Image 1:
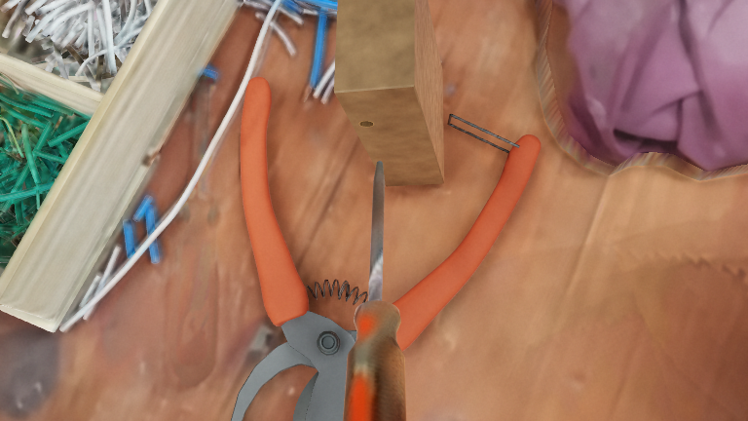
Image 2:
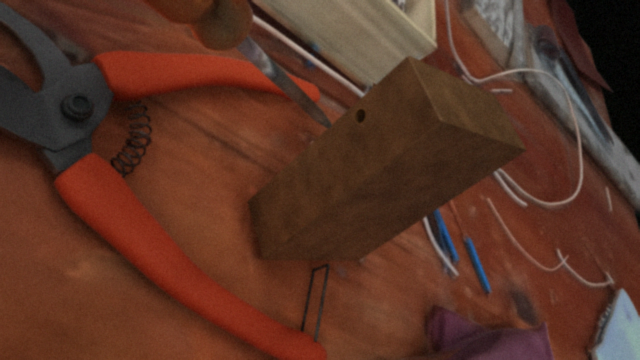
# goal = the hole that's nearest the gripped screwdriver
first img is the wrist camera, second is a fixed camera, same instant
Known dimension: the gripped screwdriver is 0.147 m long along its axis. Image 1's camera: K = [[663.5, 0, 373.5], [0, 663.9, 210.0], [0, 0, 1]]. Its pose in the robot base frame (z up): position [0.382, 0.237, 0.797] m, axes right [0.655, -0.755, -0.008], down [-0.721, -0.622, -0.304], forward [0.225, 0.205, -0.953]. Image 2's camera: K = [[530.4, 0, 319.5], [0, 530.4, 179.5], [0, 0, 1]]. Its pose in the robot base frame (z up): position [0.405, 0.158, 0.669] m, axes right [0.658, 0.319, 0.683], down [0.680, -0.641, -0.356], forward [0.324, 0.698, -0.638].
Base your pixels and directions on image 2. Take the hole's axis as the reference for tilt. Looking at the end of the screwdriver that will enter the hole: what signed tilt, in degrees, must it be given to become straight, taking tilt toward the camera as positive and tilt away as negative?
19°
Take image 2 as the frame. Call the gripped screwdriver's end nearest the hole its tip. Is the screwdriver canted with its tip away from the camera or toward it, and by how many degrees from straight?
Tip away from the camera, 19°
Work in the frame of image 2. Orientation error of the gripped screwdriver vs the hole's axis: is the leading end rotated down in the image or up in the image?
down
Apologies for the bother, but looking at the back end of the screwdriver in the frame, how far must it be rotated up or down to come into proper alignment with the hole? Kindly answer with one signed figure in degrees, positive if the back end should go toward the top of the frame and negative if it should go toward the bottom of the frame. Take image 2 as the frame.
-14°
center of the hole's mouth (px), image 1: (366, 123)
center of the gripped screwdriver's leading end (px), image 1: (379, 163)
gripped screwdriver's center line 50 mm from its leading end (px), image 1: (377, 268)
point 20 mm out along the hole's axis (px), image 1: (365, 172)
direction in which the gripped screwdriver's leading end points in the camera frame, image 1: [0.02, -0.75, 0.66]
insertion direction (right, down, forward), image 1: [0.02, -0.95, 0.30]
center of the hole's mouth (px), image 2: (360, 115)
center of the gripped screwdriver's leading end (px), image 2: (328, 125)
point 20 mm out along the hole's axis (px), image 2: (321, 104)
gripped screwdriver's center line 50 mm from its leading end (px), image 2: (259, 60)
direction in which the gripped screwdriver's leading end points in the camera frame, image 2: [0.38, 0.25, 0.89]
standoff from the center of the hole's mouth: 14.8 mm
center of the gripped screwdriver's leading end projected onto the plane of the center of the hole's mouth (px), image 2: (356, 132)
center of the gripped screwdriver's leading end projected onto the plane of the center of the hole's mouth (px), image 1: (380, 127)
